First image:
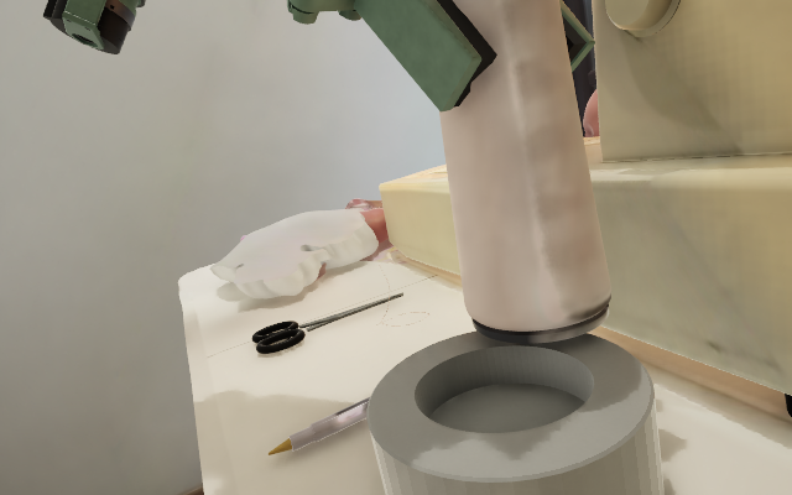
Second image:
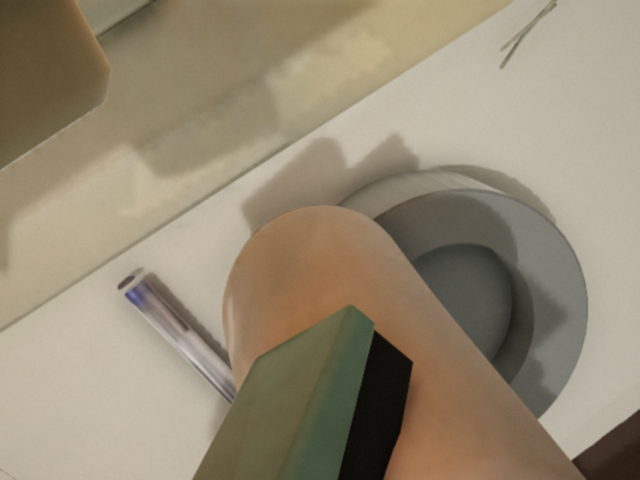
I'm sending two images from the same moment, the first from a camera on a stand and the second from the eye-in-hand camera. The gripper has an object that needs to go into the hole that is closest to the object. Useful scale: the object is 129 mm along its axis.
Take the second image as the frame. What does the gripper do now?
Move the object 44 mm to the right and 16 mm toward the bottom of the picture. Then push it straight in.
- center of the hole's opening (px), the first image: (500, 383)
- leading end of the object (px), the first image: (538, 316)
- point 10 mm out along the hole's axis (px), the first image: (495, 355)
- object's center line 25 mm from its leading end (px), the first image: (529, 257)
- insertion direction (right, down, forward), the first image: [0.21, 0.95, 0.22]
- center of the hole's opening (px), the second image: (452, 334)
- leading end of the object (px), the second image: (312, 295)
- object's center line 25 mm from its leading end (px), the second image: (329, 329)
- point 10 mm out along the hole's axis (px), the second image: (465, 347)
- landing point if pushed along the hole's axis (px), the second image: (311, 292)
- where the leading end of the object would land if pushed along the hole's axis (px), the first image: (539, 323)
